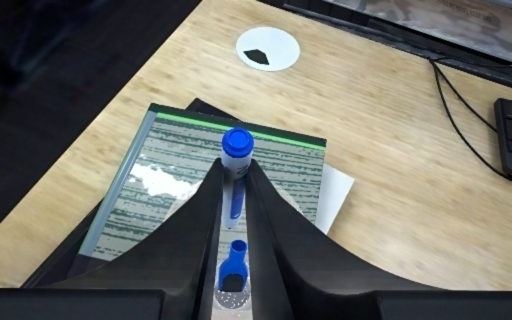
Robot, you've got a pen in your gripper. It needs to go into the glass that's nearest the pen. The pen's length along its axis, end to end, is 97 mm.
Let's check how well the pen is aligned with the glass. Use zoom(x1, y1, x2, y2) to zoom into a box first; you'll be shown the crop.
zoom(60, 30, 350, 320)
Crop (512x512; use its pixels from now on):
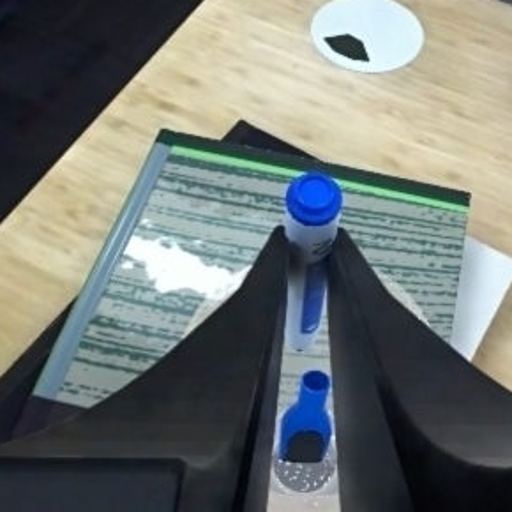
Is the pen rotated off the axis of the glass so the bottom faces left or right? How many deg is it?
1.3° left
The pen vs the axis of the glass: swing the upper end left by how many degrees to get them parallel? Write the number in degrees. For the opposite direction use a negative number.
1.3
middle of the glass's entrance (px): (310, 365)
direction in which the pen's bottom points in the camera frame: [-0.09, 0.44, 0.89]
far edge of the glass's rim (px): (314, 257)
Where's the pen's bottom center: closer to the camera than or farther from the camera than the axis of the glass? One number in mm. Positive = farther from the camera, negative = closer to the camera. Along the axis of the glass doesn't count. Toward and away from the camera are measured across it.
5
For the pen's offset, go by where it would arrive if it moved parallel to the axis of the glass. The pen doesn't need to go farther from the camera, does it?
No, it doesn't.
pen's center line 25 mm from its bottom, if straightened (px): (300, 311)
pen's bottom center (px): (299, 348)
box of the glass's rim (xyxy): [184, 257, 433, 496]
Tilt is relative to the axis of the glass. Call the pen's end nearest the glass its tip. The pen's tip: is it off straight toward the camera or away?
Away, by 6.1°.
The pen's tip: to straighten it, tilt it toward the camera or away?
Toward, by 6.1°.
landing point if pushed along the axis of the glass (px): (299, 349)
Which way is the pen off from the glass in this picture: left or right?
left
